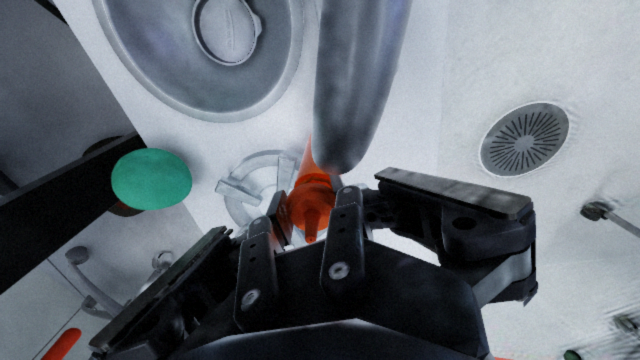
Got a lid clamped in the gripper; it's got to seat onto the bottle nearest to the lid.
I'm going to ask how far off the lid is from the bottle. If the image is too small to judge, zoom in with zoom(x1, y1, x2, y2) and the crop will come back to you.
zoom(250, 150, 350, 250)
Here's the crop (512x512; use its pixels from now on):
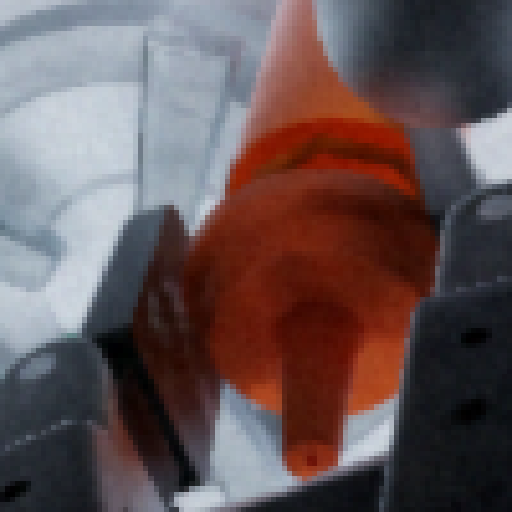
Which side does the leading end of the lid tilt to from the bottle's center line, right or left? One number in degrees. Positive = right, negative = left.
-5
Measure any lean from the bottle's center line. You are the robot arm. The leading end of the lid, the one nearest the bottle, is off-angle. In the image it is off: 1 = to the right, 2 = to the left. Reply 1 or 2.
2
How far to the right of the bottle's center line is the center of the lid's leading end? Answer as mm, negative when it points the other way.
-2.2
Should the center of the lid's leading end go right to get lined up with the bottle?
yes
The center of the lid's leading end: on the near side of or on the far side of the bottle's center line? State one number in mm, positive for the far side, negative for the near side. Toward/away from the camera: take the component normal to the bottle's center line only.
-2.8
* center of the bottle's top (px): [341, 234]
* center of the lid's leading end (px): [319, 277]
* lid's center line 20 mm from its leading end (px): [322, 385]
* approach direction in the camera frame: [0.05, -0.53, 0.85]
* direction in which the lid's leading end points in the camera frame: [-0.04, -0.53, 0.85]
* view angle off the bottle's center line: 36°
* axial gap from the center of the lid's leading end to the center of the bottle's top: 13.7 mm
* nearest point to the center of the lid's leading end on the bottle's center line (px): [335, 295]
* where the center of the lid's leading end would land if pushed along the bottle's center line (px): [327, 216]
